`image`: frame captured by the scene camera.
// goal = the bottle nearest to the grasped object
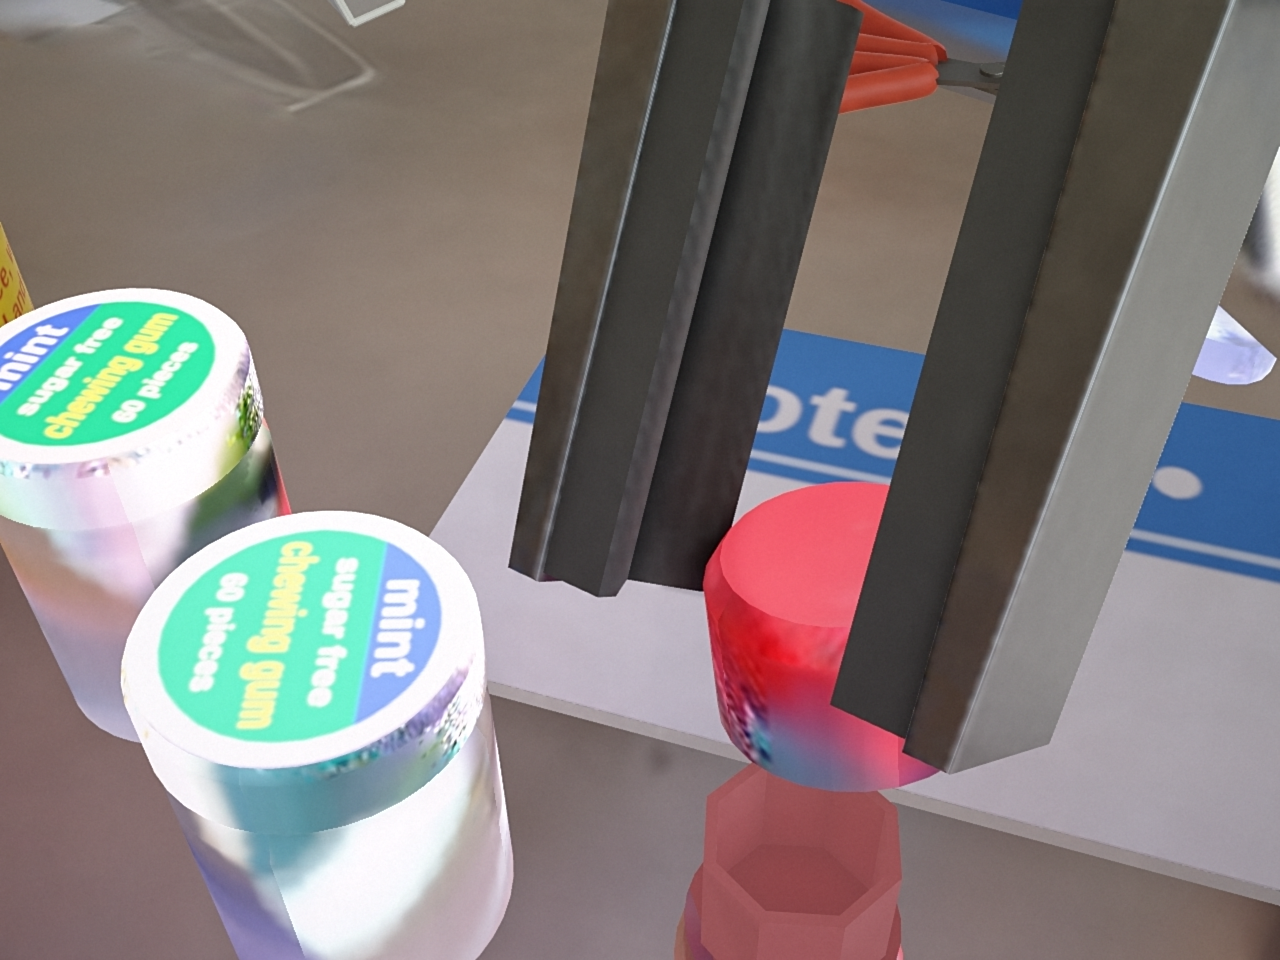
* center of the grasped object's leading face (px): [852, 696]
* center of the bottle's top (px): [801, 836]
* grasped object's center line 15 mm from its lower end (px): [846, 584]
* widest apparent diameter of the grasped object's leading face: 272 px
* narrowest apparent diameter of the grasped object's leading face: 180 px
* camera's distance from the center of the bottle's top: 16.0 cm
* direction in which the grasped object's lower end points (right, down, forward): [0.12, 0.84, 0.52]
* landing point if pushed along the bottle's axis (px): [837, 795]
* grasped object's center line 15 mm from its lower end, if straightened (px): [865, 602]
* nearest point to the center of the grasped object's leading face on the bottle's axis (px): [813, 737]

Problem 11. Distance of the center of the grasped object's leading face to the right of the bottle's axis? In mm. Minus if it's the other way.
3

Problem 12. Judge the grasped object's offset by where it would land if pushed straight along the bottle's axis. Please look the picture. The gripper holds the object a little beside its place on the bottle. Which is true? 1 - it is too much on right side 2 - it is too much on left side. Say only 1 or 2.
1

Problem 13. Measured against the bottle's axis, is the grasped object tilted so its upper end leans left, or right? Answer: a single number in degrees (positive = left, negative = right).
8

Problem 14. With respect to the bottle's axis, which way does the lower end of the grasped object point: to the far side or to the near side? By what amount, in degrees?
9° to the near side

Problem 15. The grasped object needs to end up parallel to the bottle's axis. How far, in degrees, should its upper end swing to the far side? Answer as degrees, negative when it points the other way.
-9

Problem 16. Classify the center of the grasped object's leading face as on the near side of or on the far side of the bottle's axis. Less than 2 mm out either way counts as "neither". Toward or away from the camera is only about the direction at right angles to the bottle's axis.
far side

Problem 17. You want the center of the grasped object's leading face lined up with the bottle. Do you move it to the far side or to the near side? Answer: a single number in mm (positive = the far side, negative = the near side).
-6
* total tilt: 12°
